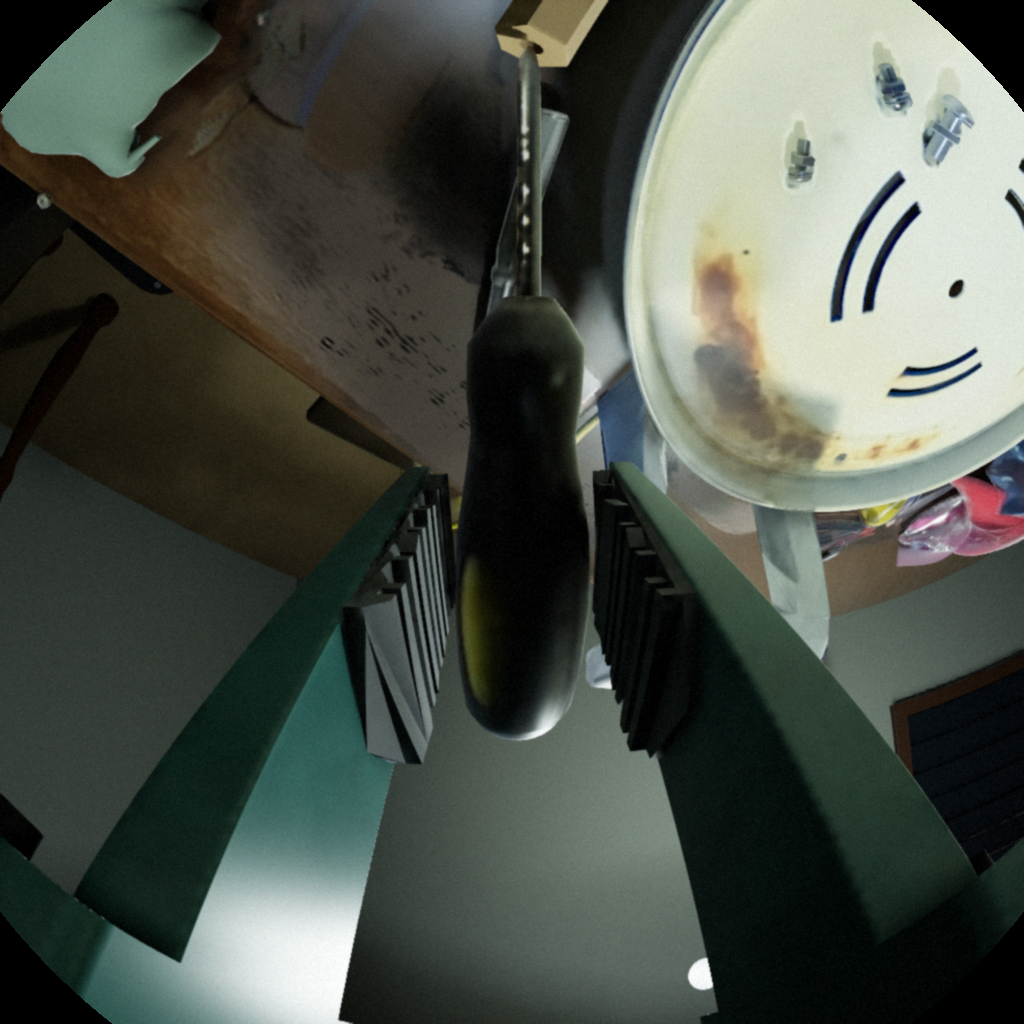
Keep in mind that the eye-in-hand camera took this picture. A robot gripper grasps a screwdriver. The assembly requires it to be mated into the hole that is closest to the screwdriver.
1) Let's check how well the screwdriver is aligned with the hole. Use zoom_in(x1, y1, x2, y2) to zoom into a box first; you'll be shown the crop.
zoom_in(370, 0, 590, 220)
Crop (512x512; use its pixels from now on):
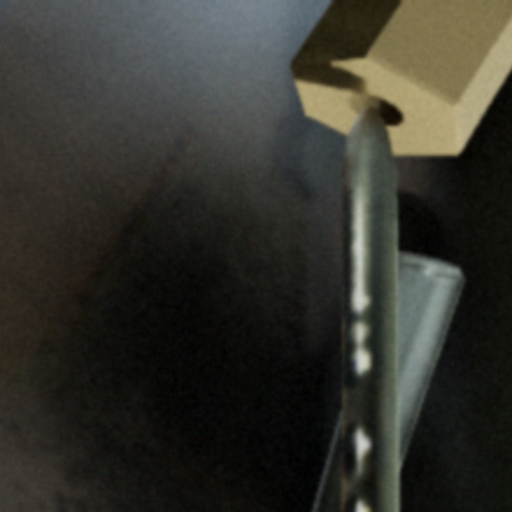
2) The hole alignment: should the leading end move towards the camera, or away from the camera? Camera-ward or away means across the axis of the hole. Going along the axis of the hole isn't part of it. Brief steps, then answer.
Leading end at (369, 110), hole at (375, 109)
Gap along the axis ≈ 2.6 mm
Pushed straight in, it lands at (382, 89)
Its miss has a component of 21.1 px towards the camera
Scale that way ≈ 5.47 px/mm
Offset = 21.1 / 5.47 = 3.9 mm
Answer: away
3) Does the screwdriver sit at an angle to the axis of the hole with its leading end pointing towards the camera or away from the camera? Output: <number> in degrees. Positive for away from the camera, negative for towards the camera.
12
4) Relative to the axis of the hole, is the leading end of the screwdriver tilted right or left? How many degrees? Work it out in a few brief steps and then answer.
Leading end at (369, 110)
30 mm back along its center line: (364, 402)
If it were straight, that would be at (214, 390)
The difference has a component of 135.6 px right
At about 13.1 px/mm, that's 135.6 / 13.1 = 10.4 mm
Its tail end leans asin(10.4 / 30) = 20° that way, so its leading end points left
Answer: left, 20°
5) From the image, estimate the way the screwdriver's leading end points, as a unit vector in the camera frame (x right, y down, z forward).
[0.02, -0.94, -0.35]
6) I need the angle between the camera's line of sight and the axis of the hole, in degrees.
59°
